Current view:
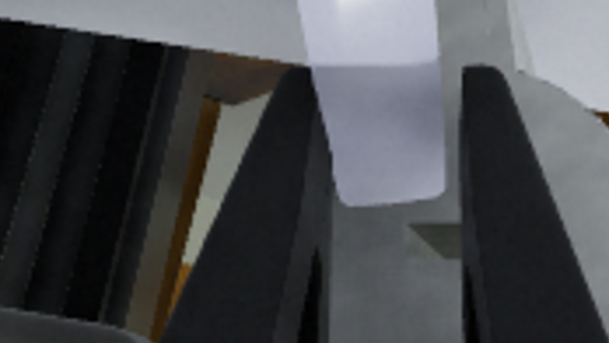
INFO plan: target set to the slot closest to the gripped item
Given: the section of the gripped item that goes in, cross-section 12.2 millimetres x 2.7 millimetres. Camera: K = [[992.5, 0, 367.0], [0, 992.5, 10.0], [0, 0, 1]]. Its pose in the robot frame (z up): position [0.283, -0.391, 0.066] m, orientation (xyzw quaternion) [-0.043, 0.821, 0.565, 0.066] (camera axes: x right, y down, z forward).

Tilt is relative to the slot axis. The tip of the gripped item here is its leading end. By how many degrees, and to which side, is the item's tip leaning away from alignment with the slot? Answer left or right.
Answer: 12 degrees, left

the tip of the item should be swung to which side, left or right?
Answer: right

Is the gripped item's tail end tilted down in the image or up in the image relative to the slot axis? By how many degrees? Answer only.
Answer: 4° up

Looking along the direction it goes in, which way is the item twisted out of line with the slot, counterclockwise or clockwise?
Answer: It's twisted 9° counterclockwise out of line.

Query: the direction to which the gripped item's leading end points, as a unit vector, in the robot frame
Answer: [-0.05, 0.99, 0.11]

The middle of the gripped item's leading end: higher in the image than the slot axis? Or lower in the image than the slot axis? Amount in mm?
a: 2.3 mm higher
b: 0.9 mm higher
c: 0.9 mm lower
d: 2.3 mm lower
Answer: a

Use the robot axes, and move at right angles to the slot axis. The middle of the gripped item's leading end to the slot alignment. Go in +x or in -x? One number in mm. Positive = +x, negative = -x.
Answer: -4.9

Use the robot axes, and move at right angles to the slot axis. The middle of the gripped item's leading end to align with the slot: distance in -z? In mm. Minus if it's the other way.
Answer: -1.5

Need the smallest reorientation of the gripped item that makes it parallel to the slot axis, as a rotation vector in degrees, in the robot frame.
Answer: [-6, -1, 11]
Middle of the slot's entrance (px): (456, 241)
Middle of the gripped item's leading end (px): (392, 197)
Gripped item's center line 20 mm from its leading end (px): (389, 138)
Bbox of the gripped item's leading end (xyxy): [349, 183, 434, 209]
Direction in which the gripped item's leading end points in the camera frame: [0.04, 0.46, 0.89]
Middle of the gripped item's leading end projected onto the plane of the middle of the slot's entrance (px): (421, 225)
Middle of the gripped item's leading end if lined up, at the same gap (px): (432, 214)
